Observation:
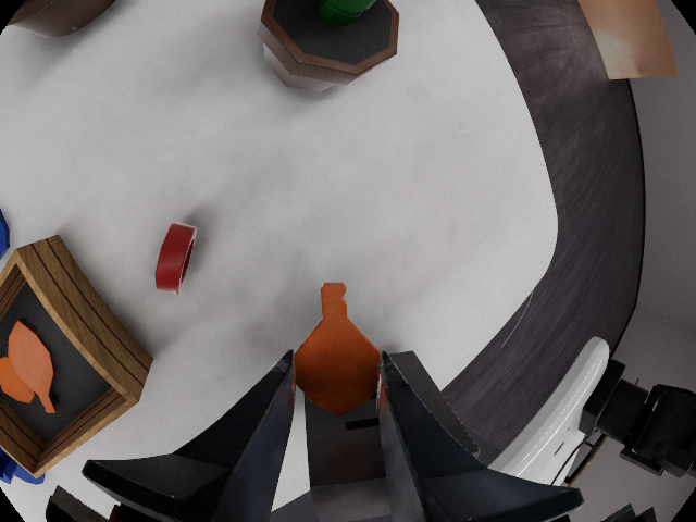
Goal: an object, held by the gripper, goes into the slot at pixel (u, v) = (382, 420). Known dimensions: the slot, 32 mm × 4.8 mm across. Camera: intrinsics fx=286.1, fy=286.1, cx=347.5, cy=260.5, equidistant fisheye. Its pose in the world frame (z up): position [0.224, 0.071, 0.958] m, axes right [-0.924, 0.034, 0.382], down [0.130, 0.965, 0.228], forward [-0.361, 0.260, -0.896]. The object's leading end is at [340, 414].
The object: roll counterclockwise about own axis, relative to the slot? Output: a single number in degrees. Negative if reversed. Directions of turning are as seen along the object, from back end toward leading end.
-8.4

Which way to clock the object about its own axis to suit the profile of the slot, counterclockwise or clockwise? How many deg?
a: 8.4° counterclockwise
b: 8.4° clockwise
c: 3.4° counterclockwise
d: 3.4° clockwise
a

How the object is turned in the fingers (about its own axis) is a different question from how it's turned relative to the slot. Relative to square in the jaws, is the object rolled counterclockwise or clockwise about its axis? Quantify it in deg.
Counterclockwise, 1.9°

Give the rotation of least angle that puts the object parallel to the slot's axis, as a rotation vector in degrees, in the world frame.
[1, 0, 0]

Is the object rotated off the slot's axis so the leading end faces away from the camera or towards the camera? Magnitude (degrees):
Away, 0.6°

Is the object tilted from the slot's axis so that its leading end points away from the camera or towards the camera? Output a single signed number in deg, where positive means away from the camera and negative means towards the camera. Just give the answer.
0.6

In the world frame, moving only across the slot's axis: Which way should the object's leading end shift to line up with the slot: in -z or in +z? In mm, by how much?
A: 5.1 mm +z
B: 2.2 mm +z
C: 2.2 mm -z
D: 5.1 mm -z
A

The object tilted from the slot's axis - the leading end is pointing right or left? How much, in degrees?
Left, 0.5°

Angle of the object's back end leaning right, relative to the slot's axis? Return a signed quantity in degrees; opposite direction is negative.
0.5

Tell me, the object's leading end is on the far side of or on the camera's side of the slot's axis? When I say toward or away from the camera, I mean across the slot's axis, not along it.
Camera's side

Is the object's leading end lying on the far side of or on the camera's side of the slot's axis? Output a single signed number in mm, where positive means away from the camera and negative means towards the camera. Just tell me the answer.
-2.3

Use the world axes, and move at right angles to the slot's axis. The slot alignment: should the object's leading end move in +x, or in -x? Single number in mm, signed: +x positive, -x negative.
-17.0

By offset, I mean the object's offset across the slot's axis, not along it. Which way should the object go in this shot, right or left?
It should go right.

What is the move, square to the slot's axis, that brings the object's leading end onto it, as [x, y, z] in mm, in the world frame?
[-17.0, 0.0, 5.1]

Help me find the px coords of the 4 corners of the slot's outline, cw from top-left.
[344, 422], [415, 410], [419, 417], [346, 430]

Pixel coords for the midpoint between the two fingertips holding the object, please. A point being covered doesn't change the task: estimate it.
[338, 361]

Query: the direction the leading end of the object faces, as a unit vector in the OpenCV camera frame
[0.03, 0.96, 0.27]

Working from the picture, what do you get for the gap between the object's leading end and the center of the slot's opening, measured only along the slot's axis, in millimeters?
6.6 mm

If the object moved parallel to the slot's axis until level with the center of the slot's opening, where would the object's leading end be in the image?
[340, 425]

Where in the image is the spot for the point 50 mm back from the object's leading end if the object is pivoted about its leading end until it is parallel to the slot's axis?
[332, 305]

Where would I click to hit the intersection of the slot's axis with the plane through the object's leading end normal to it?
[383, 410]

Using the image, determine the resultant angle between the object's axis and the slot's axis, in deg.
0.8°
